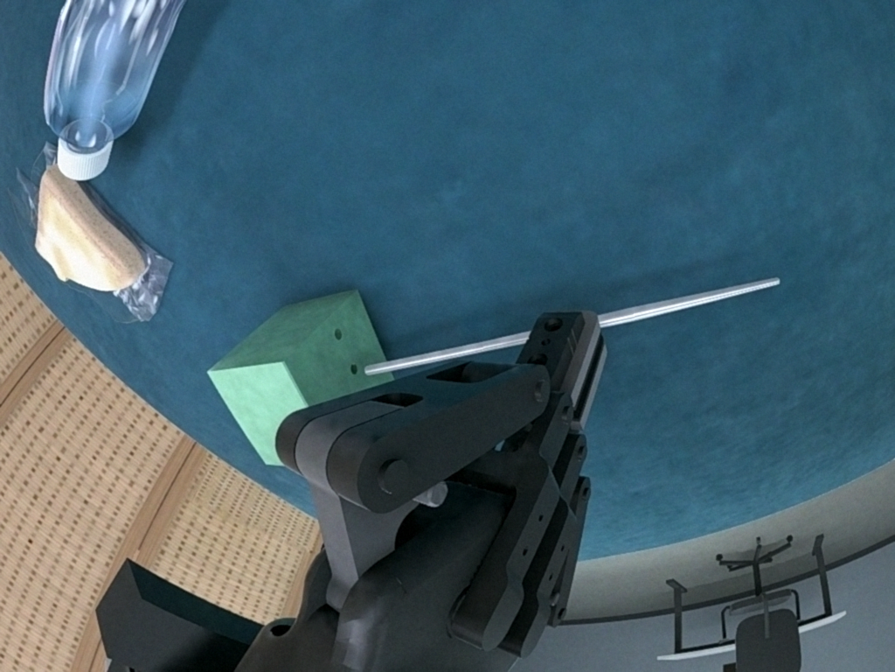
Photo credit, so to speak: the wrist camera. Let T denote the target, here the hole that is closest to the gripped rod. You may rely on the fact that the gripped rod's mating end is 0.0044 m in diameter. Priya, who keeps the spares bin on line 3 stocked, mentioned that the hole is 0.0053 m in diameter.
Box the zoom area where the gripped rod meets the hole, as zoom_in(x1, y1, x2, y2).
zoom_in(330, 310, 430, 410)
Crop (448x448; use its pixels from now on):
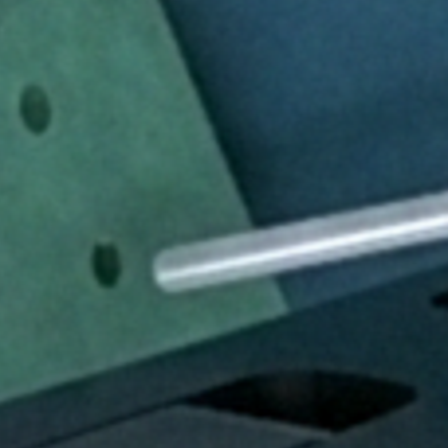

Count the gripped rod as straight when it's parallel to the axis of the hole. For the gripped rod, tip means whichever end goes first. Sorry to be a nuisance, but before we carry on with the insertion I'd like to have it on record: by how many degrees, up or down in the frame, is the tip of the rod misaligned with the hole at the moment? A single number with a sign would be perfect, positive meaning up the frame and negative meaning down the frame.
-4.3°
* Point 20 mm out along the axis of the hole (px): [270, 245]
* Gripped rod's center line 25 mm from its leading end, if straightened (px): [379, 248]
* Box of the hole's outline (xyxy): [91, 238, 120, 288]
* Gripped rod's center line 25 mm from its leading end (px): [366, 231]
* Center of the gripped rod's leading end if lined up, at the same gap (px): [160, 257]
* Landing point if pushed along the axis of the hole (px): [109, 277]

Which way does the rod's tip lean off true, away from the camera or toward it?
Away

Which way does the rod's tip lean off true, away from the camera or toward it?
Away
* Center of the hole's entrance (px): [106, 263]
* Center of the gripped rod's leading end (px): [163, 271]
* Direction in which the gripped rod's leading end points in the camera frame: [-0.88, 0.20, 0.42]
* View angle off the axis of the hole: 55.5°
